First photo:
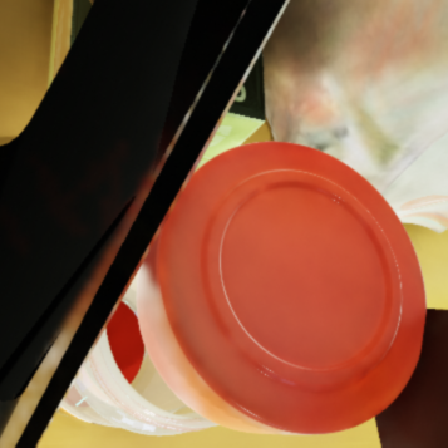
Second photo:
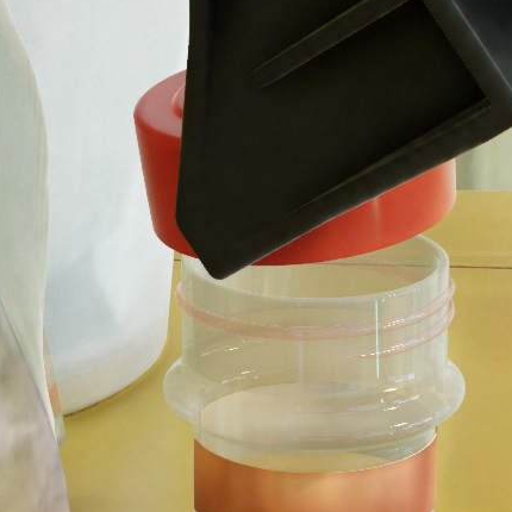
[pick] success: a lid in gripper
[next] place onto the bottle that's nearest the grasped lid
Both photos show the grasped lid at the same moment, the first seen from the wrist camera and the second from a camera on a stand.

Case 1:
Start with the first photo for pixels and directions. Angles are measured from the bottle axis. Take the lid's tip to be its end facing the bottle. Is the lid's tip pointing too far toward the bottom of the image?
Yes
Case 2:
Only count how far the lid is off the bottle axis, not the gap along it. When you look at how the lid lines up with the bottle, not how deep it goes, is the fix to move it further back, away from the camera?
No
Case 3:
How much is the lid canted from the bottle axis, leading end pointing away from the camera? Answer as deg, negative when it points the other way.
1
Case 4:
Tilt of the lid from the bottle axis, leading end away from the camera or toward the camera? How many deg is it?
1 deg away
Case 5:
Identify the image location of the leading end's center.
[259, 300]
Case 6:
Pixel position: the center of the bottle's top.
[206, 312]
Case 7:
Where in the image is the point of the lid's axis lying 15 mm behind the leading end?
[293, 280]
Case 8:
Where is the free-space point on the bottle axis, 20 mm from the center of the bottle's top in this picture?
[251, 299]
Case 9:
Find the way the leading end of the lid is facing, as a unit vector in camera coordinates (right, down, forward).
[-0.42, 0.37, 0.83]
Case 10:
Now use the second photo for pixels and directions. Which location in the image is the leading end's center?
[304, 209]
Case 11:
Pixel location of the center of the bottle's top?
[315, 256]
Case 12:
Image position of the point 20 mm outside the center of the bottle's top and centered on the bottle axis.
[316, 139]
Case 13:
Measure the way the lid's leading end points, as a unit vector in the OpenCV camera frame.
[0.09, 0.92, 0.37]
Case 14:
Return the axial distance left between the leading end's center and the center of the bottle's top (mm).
5.1
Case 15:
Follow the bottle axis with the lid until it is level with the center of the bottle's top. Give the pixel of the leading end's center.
[304, 238]
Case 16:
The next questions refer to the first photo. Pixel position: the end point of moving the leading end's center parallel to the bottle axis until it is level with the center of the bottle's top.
[248, 303]
